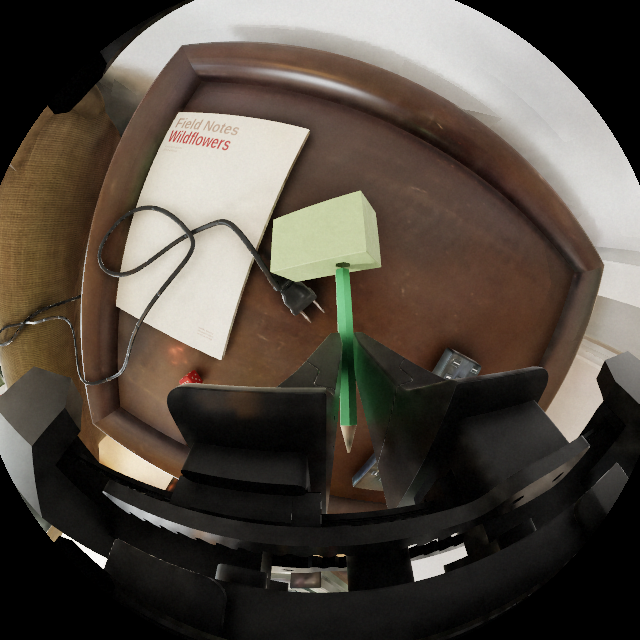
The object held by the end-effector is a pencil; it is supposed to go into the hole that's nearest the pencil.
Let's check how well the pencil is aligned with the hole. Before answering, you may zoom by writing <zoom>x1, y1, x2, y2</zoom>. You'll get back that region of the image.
<zoom>290, 220, 390, 320</zoom>
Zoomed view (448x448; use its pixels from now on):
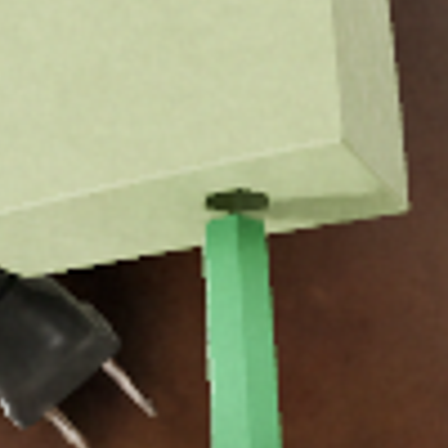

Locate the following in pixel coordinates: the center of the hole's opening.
(237, 201)

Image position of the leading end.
(233, 230)

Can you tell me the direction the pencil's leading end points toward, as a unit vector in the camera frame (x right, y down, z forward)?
[-0.01, -0.93, 0.36]

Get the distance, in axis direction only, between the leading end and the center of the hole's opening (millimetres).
2 mm

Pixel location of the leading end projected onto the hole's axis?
(238, 221)

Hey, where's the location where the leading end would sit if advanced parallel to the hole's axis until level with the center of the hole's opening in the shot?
(232, 211)

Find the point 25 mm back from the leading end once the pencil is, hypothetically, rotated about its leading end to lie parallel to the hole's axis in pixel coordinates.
(239, 442)

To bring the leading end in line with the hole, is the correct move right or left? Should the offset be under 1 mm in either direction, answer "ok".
ok

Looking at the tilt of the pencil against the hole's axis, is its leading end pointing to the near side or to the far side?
Far side

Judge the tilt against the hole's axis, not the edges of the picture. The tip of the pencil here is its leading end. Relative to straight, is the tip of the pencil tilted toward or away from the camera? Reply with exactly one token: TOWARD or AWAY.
AWAY

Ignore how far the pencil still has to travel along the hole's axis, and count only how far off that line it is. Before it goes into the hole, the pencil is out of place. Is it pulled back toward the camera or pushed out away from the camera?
Pushed out

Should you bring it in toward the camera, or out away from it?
In toward the camera

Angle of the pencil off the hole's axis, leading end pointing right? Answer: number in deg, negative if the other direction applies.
-1

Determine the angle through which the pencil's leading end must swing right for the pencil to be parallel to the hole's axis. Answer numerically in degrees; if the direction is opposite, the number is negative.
1

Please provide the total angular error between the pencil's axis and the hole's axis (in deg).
14°
